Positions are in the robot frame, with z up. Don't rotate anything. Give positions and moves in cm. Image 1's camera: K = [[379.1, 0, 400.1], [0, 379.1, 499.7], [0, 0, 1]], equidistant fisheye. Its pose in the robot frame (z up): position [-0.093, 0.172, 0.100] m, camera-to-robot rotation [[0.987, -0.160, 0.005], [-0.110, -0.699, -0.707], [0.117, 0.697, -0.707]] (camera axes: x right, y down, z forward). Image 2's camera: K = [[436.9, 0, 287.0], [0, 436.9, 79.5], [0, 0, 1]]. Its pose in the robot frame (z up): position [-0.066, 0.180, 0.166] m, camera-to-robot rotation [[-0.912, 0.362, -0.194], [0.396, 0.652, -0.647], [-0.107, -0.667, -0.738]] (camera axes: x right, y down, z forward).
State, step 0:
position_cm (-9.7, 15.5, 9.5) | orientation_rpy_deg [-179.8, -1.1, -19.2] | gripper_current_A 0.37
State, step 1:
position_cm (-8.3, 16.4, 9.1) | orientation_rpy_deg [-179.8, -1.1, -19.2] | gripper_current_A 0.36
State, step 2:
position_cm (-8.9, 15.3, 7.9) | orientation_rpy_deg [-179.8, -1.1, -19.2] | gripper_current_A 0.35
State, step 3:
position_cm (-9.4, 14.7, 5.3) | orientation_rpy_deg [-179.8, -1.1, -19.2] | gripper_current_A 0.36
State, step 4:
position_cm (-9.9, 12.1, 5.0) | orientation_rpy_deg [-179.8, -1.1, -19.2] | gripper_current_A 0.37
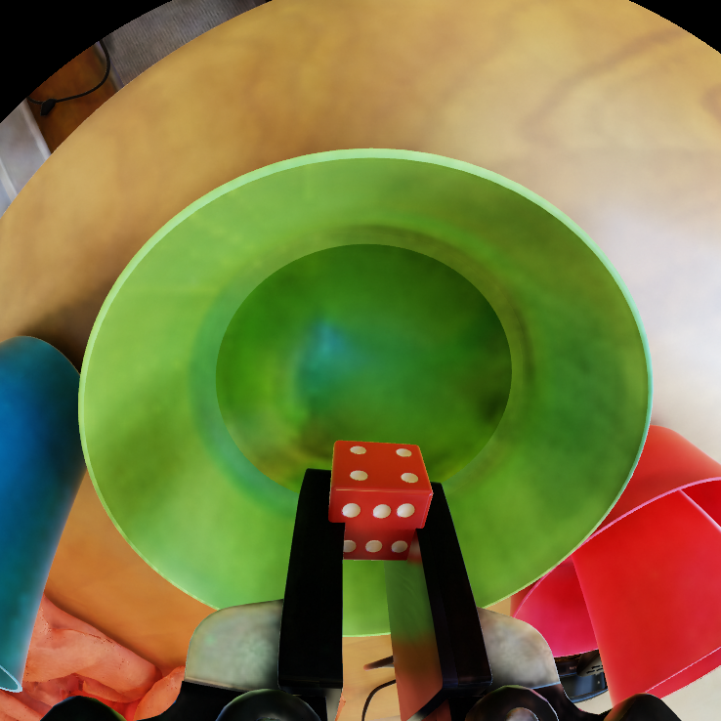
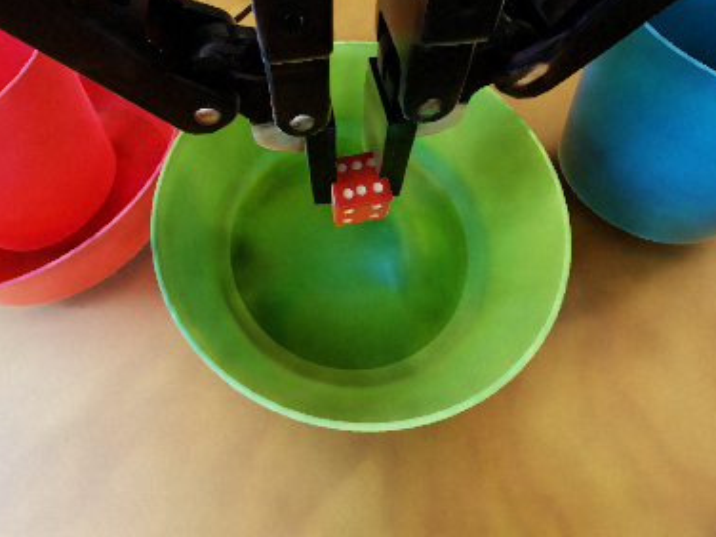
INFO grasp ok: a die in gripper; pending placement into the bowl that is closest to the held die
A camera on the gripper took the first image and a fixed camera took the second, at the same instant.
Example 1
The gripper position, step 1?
(-8.3, 16.4, 9.1)

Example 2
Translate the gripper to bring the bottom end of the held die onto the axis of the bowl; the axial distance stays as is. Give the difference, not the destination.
(-0.1, -0.7, 0.0)

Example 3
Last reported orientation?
[-179.8, -1.1, -19.2]

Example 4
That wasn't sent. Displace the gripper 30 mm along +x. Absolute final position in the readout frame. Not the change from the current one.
(-6.9, 12.1, 5.0)
